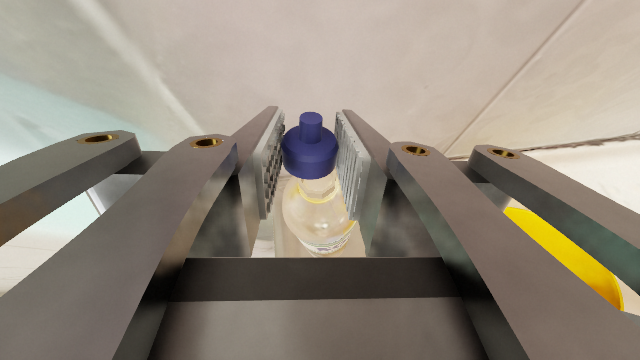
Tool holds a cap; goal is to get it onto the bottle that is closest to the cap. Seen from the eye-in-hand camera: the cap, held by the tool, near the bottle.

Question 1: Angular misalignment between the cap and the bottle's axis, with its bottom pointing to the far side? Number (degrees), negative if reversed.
-16

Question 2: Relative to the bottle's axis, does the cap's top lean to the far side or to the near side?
far side

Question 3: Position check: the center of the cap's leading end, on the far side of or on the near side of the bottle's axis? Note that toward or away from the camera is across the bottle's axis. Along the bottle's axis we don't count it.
far side

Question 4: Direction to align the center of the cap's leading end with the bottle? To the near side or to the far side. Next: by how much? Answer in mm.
near side, 3.5 mm

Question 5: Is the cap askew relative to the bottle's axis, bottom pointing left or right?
left

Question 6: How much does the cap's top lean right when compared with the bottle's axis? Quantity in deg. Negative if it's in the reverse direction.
9

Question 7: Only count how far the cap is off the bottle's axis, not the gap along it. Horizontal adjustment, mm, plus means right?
2.5 mm

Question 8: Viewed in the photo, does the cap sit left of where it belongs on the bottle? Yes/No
Yes
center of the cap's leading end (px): (309, 159)
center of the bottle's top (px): (317, 176)
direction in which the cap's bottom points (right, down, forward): [-0.06, 0.67, 0.74]
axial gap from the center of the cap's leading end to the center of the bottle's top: 11.5 mm
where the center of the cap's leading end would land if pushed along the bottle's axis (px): (311, 171)
